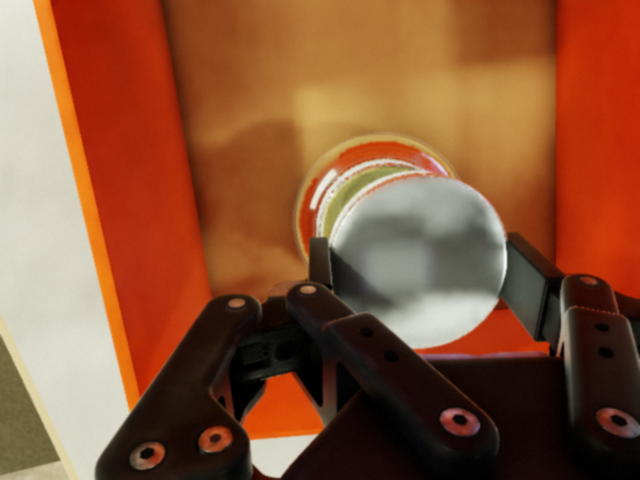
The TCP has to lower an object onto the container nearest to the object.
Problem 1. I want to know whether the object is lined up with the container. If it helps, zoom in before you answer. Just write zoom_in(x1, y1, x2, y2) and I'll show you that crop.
zoom_in(290, 80, 570, 360)
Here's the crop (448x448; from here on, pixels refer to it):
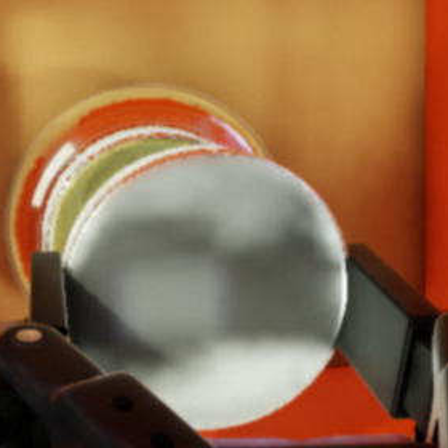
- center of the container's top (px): (156, 245)
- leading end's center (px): (195, 281)
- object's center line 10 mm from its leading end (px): (204, 292)
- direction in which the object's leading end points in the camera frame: [0.01, -0.19, 0.98]
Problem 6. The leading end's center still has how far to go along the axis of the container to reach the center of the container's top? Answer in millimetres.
Hard to tell when looking along the axis: about 16 to 36 mm. A side view would settle it.
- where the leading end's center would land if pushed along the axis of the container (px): (181, 261)
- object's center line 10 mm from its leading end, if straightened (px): (203, 293)
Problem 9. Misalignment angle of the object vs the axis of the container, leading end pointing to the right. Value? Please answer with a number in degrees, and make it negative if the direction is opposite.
-0.7
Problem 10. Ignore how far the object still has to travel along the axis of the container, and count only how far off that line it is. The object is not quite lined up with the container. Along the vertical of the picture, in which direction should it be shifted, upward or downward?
Upward
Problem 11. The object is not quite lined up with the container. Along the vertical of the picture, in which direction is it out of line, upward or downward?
Downward
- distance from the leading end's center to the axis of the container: 8 mm
